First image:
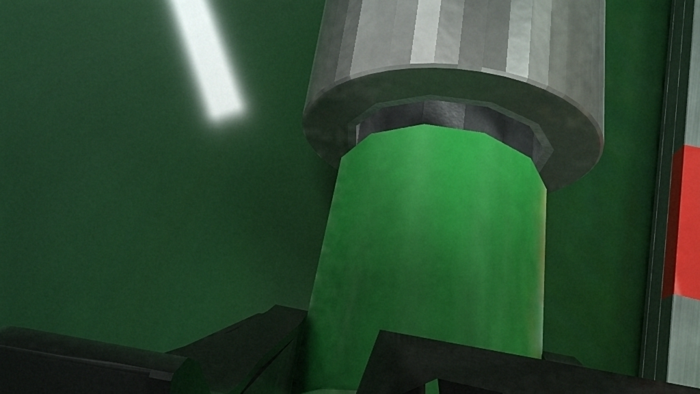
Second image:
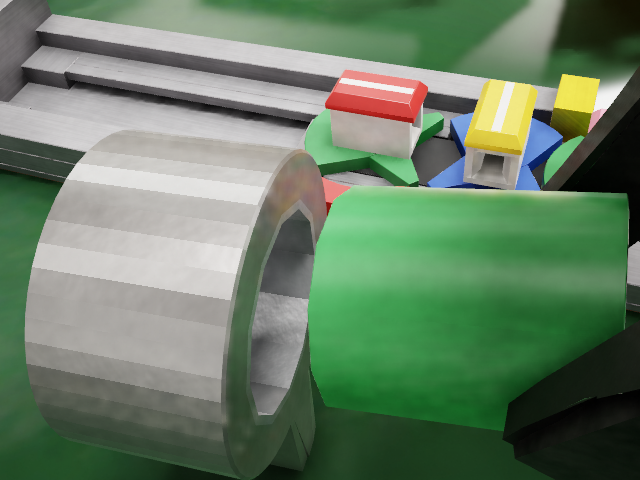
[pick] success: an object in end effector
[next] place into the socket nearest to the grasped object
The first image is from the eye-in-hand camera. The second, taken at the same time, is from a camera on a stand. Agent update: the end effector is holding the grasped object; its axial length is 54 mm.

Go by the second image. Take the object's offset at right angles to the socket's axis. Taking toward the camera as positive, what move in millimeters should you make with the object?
-10.7 mm
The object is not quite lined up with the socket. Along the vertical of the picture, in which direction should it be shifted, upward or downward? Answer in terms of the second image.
Downward
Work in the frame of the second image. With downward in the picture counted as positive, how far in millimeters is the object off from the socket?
-5.6 mm
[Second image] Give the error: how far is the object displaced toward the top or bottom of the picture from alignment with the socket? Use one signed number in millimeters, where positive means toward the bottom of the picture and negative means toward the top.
-5.6 mm
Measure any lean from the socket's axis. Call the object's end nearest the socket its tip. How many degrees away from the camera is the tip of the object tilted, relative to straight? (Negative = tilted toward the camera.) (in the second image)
8°
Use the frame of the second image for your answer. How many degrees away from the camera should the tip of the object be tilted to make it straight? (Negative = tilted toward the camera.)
-8°
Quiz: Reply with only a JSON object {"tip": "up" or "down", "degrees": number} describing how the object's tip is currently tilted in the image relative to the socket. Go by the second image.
{"tip": "down", "degrees": 4}
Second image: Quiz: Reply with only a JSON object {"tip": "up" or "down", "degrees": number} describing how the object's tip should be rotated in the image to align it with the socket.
{"tip": "up", "degrees": 4}
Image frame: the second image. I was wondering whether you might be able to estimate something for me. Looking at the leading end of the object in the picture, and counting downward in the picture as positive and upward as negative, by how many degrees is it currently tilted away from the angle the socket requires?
+4°
